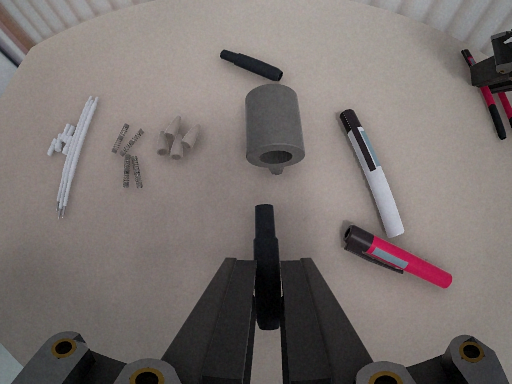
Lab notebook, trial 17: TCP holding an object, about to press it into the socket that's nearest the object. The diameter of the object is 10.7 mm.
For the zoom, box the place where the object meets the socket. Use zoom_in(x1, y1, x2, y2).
zoom_in(160, 120, 360, 320)
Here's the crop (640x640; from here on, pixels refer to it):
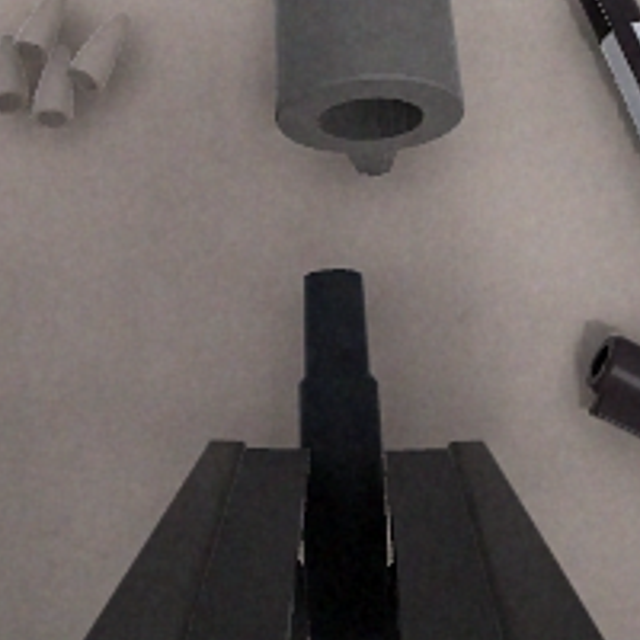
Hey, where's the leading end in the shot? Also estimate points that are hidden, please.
(332, 277)
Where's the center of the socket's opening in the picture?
(370, 120)
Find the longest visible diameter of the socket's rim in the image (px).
108
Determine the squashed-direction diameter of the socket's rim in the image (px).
42
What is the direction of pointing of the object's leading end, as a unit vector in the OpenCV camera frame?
[-0.04, -0.95, 0.32]
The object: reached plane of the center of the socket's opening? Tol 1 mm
No
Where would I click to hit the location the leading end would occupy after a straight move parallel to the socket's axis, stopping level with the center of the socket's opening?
(325, 106)
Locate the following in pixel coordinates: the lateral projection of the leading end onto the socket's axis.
(380, 283)
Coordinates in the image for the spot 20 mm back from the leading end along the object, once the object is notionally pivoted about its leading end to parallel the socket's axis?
(339, 430)
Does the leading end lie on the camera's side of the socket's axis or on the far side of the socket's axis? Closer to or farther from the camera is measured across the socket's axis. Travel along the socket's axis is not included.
Camera's side
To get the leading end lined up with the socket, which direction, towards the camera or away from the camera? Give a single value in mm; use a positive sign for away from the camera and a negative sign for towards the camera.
6
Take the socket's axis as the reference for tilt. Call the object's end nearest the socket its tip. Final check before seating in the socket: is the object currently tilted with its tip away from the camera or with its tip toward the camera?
It is tilted with its tip 4° away from the camera.
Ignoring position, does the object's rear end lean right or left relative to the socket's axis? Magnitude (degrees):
1 degree right
